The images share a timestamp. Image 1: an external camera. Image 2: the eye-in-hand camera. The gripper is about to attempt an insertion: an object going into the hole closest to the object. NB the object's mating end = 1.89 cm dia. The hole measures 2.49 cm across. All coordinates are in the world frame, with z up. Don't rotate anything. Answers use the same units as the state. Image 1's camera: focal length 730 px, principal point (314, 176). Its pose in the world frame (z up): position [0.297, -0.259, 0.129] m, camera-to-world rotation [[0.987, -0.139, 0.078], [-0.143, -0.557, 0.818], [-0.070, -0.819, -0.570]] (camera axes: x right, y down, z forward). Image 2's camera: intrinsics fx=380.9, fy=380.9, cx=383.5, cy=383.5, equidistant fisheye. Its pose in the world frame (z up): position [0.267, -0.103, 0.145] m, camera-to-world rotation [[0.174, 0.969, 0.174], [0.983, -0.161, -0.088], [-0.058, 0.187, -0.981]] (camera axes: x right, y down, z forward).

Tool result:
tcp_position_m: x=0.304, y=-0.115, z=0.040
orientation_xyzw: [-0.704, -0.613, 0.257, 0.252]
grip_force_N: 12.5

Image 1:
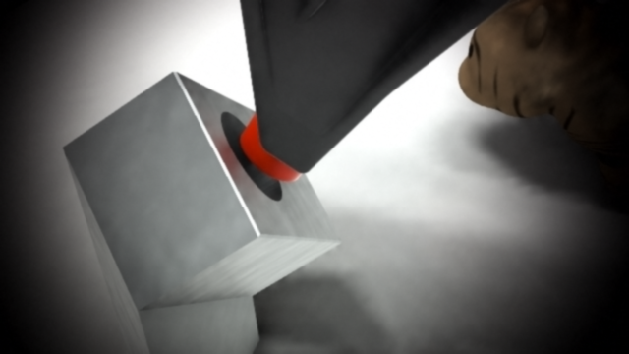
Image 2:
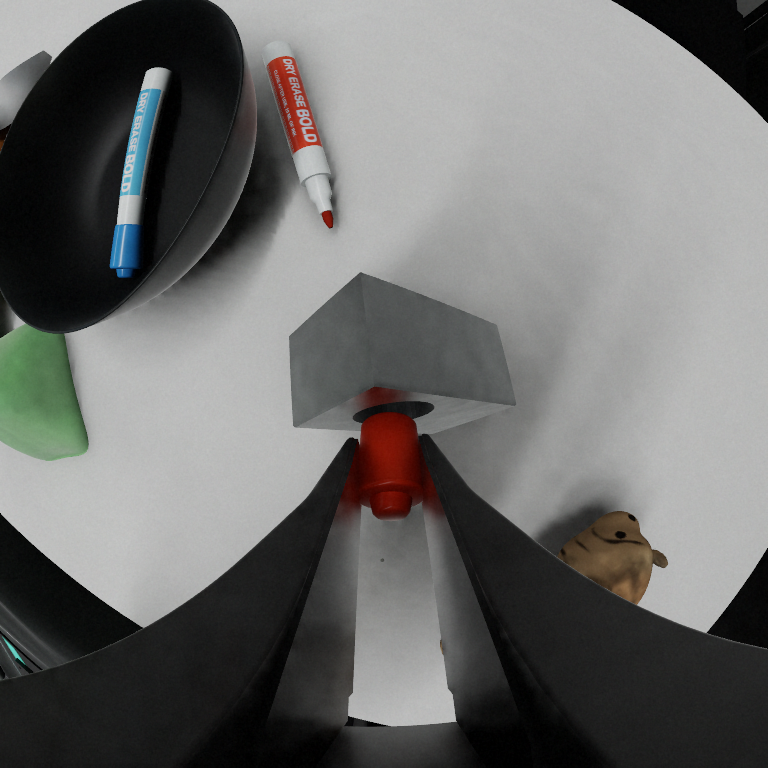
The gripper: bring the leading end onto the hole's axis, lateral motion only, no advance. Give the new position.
x=0.303, y=-0.113, z=0.041
